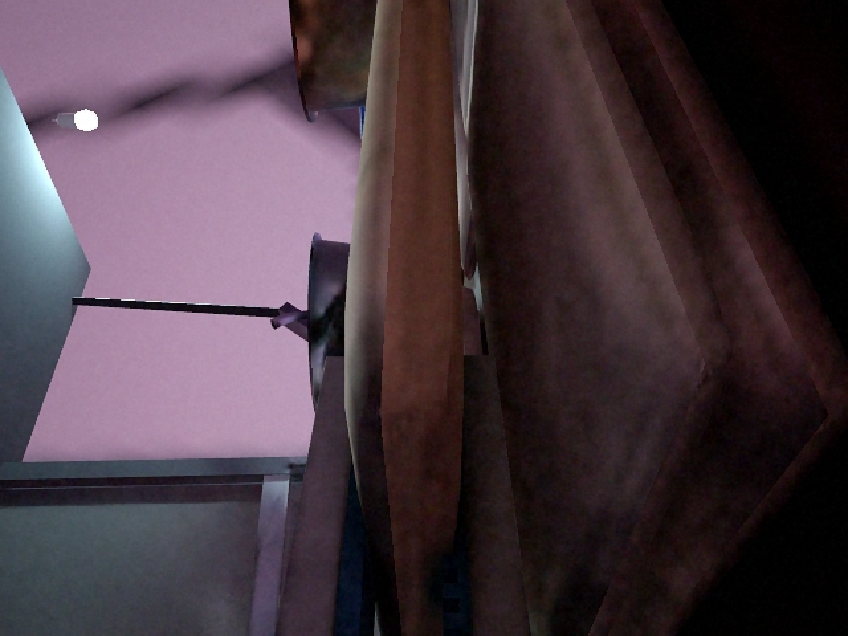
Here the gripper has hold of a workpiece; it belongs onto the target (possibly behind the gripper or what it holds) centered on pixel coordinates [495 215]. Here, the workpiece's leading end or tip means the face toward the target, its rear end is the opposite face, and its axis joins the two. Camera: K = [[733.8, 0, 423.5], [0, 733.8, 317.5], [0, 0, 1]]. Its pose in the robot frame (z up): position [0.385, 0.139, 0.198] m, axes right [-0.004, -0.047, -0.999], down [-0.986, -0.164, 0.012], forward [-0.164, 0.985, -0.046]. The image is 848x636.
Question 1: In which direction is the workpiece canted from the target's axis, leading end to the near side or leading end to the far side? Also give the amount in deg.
3° to the near side
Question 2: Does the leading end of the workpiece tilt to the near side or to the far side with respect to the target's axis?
near side
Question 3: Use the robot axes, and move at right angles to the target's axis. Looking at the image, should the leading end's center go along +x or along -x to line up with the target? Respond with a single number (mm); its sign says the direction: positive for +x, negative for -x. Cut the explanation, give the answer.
0.8
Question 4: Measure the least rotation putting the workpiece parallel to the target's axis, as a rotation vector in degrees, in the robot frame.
[3, 0, 0]
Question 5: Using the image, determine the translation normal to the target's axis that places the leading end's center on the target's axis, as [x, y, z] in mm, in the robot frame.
[0.8, -3.6, 0.0]
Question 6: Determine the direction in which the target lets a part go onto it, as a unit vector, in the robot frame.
[0.00, 0.00, -1.00]
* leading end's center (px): (451, 218)
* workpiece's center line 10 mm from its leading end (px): (406, 219)
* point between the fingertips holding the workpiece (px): (411, 404)
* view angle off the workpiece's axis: 89°
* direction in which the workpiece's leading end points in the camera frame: [1.00, -0.01, -0.01]
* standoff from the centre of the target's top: 9.6 mm
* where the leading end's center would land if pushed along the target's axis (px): (493, 218)
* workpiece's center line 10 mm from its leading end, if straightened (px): (406, 219)
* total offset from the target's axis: 3.7 mm
